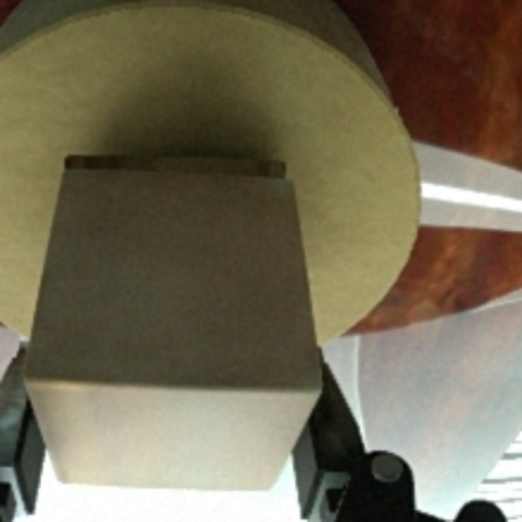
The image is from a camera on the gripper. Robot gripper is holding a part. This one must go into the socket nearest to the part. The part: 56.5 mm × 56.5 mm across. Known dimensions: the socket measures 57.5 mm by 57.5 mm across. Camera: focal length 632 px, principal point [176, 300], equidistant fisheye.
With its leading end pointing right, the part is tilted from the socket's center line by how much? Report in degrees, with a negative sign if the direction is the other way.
-1
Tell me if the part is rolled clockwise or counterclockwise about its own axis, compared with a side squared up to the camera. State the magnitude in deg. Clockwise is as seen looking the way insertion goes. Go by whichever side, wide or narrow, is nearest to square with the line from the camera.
clockwise, 1 deg
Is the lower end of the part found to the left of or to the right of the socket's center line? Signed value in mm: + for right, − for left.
0.2
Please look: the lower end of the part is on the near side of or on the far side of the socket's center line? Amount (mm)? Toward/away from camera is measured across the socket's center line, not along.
near side, 3.4 mm
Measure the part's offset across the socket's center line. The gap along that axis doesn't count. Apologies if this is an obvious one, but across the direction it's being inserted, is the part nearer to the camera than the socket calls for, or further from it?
nearer
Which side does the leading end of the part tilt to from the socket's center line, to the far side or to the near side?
near side
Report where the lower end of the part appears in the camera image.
[174, 247]
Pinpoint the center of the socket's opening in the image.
[173, 239]
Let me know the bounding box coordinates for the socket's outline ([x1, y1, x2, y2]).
[63, 155, 287, 308]
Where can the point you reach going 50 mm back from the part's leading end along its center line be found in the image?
[169, 412]
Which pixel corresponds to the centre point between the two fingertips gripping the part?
[170, 363]
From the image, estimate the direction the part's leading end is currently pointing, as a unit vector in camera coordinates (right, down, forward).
[0.02, -0.80, 0.60]
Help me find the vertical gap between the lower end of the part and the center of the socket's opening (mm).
7.0 mm
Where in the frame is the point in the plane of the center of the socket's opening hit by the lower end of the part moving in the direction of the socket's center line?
[174, 230]
